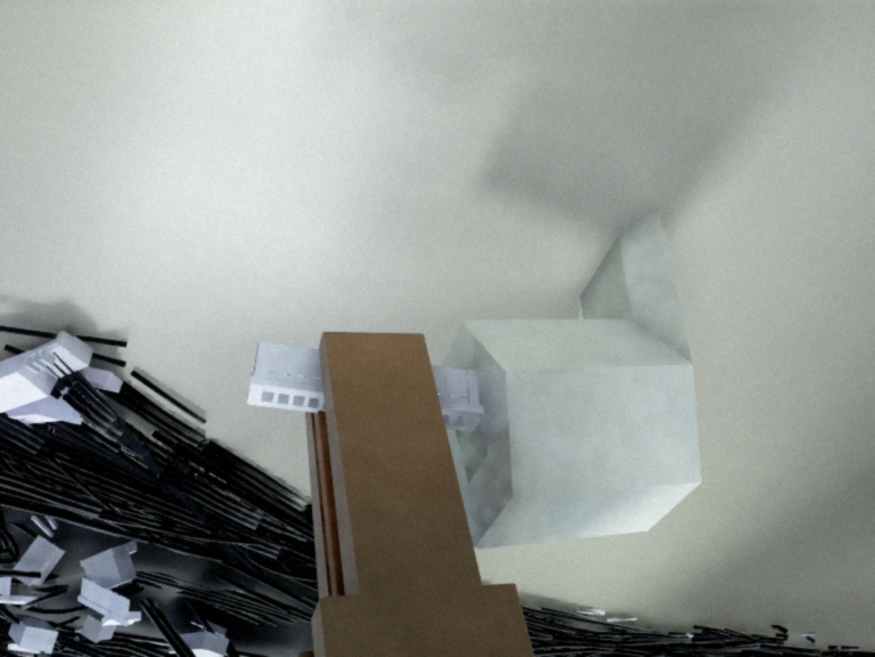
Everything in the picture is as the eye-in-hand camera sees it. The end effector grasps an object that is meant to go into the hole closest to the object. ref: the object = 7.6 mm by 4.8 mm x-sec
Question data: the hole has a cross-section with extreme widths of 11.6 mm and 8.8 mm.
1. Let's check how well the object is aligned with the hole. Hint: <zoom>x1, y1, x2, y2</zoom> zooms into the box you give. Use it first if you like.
<zoom>240, 230, 570, 560</zoom>
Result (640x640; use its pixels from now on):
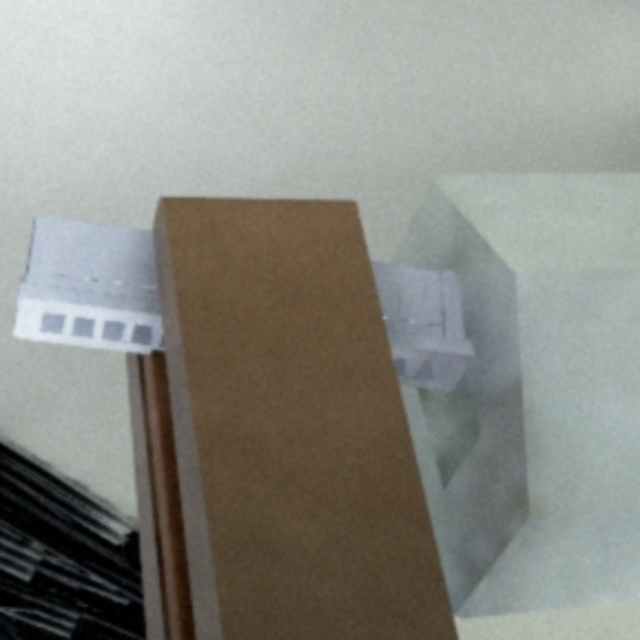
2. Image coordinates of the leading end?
[461, 330]
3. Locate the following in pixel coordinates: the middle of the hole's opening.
[443, 394]
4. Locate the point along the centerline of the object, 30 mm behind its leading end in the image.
[38, 274]
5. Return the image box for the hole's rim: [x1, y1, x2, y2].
[408, 296, 481, 491]
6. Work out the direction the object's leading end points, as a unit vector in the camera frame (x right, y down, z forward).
[0.97, 0.14, 0.21]
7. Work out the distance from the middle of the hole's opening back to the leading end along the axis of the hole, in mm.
0.5 mm
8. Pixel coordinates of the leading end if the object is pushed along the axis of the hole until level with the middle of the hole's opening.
[467, 329]
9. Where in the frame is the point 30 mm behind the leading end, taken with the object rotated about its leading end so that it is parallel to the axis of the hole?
[39, 348]
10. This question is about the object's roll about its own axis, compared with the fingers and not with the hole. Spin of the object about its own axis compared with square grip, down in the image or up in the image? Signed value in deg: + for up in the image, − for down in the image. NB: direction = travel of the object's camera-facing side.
1
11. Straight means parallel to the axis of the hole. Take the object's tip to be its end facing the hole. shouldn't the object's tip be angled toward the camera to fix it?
no
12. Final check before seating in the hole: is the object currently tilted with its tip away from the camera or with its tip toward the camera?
It is tilted with its tip 7° toward the camera.
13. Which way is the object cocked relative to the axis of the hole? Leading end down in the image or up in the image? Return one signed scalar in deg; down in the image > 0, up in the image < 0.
10
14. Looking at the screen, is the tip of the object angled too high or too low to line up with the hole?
Too low
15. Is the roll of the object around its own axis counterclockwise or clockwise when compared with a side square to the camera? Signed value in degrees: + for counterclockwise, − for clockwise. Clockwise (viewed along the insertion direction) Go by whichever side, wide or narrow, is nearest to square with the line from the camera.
36
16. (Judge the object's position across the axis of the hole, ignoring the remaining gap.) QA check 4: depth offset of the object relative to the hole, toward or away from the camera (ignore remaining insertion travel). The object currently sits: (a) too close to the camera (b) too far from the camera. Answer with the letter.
a
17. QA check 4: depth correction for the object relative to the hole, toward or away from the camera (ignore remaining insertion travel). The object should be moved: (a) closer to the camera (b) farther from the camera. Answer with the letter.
b
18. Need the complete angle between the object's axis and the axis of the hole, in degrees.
12°
